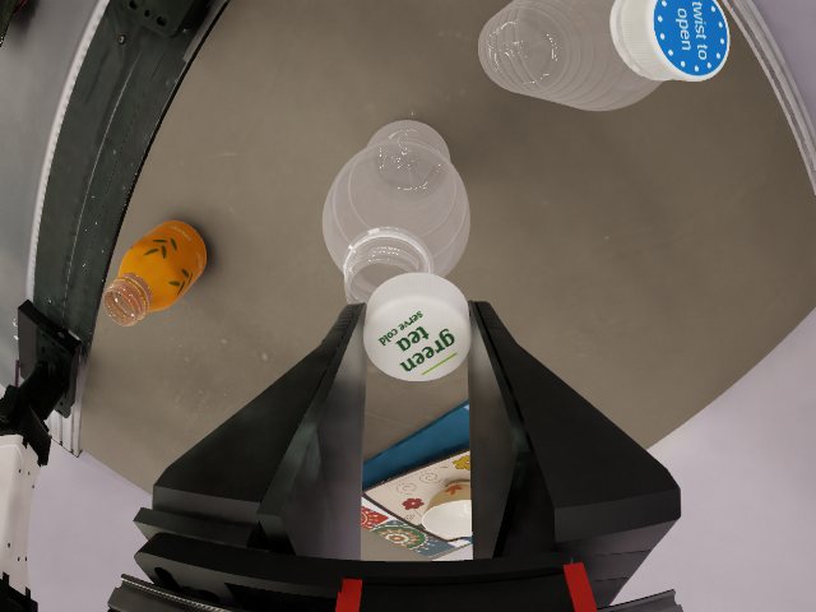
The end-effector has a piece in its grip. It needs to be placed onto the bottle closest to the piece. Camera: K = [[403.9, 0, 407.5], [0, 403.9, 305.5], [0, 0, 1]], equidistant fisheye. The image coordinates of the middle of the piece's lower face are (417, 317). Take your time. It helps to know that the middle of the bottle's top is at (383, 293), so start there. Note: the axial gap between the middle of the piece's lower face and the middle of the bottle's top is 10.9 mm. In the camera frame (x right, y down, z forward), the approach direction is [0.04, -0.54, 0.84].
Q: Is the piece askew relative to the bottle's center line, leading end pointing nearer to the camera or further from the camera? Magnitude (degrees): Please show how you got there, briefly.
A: If it were straight, the piece would be seen about 34° from end-on
It's seen about 35° from end-on
Its tail end leans 35 - 34 = 1° further from the camera, so its leading end points nearer to the camera
Answer: 1° nearer
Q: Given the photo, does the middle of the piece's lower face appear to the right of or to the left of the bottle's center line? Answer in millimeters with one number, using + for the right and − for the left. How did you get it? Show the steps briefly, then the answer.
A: Leading end at (417, 317), bottle at (383, 293)
Gap along the axis ≈ 10.9 mm
Pushed straight on, it lands at (418, 298)
Its miss has a component of 34.6 px to the right
Scale that way ≈ 3.16 px/mm
Offset = 34.6 / 3.16 = 10.9 mm
Answer: 10.9
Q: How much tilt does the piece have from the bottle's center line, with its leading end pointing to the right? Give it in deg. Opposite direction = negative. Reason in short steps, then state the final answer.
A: Leading end at (417, 317)
10 mm back along its center line: (417, 338)
If it were straight, that would be at (416, 338)
The difference has a component of 0.5 px to the right
At about 3.65 px/mm, that's 0.5 / 3.65 = 0.1 mm
Its tail end leans asin(0.1 / 10) = 1° that way, so its leading end points to the left
Answer: -1
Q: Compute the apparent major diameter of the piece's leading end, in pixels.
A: 103
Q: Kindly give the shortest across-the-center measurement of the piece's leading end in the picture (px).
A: 85
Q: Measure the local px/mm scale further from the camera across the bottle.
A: 2.7
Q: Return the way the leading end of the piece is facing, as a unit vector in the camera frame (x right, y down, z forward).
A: [0.02, -0.55, 0.84]
